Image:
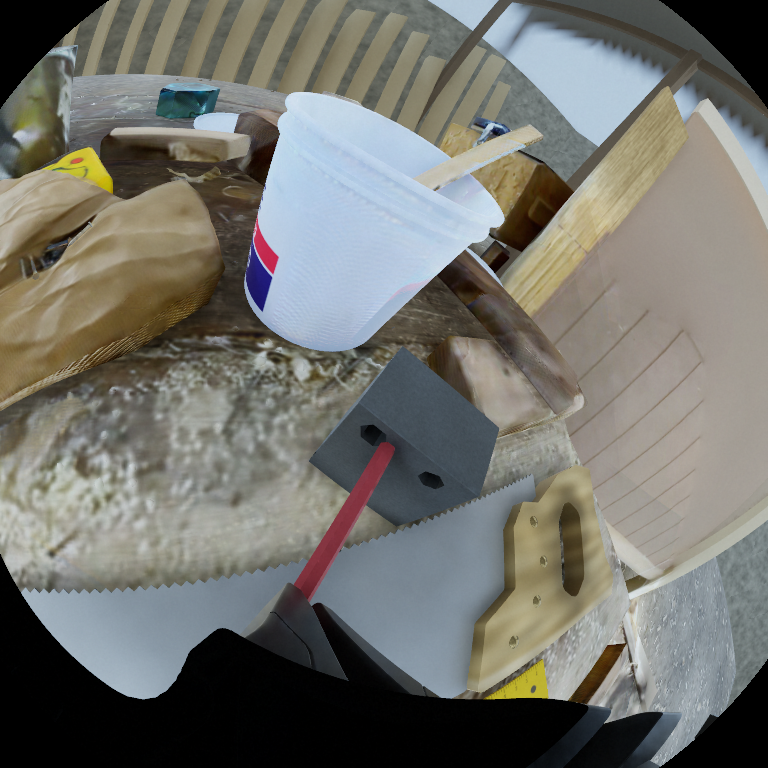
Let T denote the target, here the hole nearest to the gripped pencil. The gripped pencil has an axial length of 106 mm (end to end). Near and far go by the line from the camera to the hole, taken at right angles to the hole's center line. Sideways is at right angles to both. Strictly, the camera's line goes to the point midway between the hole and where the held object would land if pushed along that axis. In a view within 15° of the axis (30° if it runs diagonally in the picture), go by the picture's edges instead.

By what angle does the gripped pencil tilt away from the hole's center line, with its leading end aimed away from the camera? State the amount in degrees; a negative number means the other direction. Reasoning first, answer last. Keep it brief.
If it were straight, the gripped pencil would be seen about 55° from end-on
It's seen about 51° from end-on
Its tail end leans 55 - 51 = 4° closer to the camera, so its leading end points farther from the camera
So: +4
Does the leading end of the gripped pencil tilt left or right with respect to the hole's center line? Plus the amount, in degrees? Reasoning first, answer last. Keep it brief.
Leading end at (387, 447)
50 mm back along its center line: (315, 571)
If it were straight, that would be at (310, 571)
The difference has a component of 3.5 px right
At about 3.71 px/mm, that's 3.5 / 3.71 = 0.9 mm
Its tail end leans asin(0.9 / 50) = 1° that way, so its leading end points left
So: 1° left
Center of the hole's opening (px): (373, 435)
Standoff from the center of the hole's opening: 1.5 mm
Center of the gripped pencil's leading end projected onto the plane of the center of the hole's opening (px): (389, 444)
